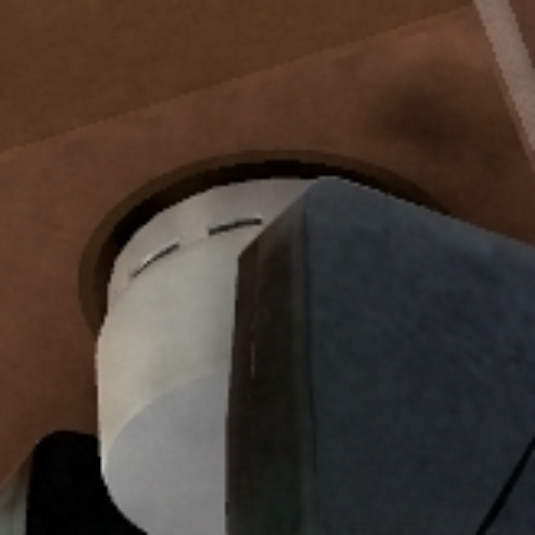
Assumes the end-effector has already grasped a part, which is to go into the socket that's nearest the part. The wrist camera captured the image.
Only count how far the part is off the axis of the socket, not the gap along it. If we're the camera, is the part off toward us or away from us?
toward us
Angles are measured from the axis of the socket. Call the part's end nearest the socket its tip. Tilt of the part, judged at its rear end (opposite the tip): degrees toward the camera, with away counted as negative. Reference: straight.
-2°
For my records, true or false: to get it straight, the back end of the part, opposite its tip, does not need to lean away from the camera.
True
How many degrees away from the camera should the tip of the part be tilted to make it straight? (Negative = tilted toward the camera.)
2°
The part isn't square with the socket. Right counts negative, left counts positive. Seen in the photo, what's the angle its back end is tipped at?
-2°
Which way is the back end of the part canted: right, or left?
It's canted right.
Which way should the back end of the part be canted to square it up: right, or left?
It should be canted left.
